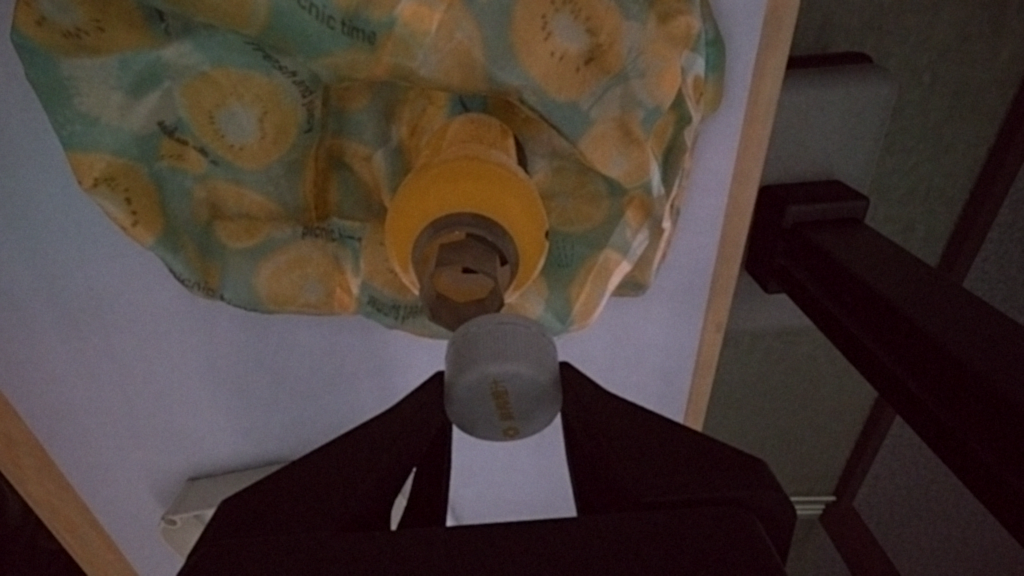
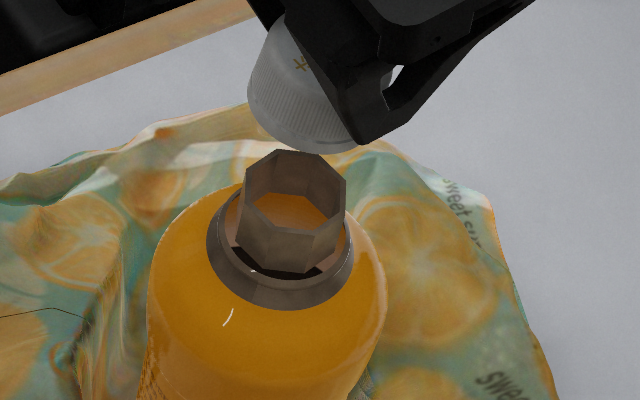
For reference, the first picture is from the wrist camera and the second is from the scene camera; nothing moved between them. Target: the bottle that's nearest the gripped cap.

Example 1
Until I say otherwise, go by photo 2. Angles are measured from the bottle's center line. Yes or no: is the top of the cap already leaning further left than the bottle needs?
no

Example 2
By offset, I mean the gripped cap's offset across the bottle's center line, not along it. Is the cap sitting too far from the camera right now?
Yes

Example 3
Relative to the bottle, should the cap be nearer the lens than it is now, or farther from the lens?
Nearer

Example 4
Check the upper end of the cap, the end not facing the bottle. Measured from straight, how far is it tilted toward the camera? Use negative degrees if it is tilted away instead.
-6°

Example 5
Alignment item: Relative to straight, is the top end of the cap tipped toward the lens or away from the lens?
The top end is tipped 6° away from the lens.
